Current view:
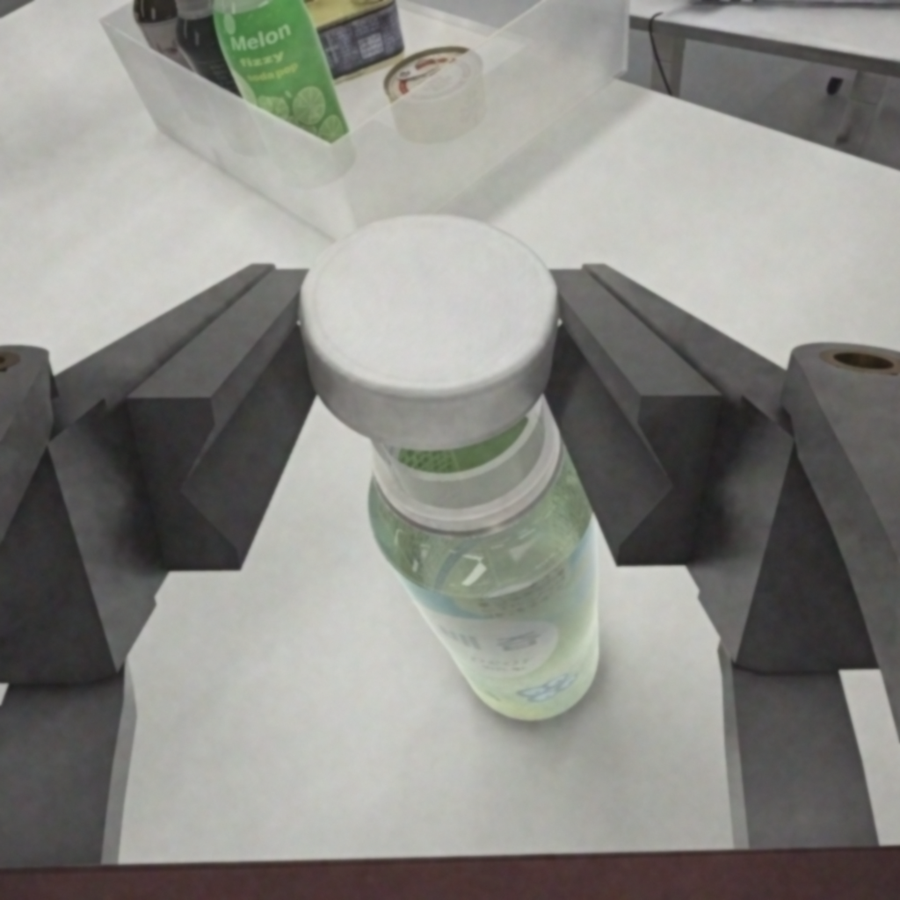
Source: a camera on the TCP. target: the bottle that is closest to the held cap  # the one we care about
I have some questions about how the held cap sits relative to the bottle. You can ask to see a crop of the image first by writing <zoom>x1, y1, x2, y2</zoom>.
<zoom>250, 180, 650, 580</zoom>
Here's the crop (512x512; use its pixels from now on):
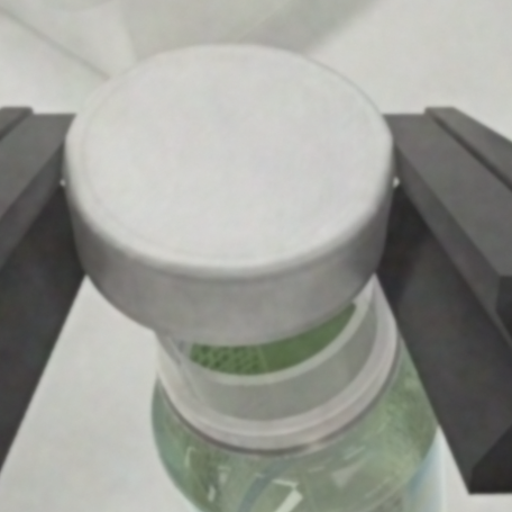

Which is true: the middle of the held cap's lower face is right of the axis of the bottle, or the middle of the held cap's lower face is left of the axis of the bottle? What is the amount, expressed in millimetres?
left, 0.8 mm

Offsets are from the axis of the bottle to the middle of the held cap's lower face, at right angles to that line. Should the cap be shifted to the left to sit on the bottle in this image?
No

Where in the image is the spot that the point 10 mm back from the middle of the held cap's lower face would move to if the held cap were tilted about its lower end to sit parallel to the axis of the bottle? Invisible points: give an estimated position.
(213, 163)

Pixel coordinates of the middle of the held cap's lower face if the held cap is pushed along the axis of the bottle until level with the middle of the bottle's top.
(258, 301)

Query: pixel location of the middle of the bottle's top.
(258, 286)

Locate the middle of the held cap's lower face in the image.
(230, 218)

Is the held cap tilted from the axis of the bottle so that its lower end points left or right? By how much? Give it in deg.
left, 12°

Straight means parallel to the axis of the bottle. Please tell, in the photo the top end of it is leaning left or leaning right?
right

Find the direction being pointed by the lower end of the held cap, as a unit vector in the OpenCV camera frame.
[-0.01, 0.55, 0.83]

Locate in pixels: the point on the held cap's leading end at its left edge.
(75, 245)

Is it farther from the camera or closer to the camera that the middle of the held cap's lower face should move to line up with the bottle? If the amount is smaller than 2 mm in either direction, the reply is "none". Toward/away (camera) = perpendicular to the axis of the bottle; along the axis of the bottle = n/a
farther

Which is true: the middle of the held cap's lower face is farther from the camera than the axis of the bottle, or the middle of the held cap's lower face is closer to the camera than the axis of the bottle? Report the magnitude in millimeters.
closer, 2.9 mm

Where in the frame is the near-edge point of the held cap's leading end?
(269, 343)
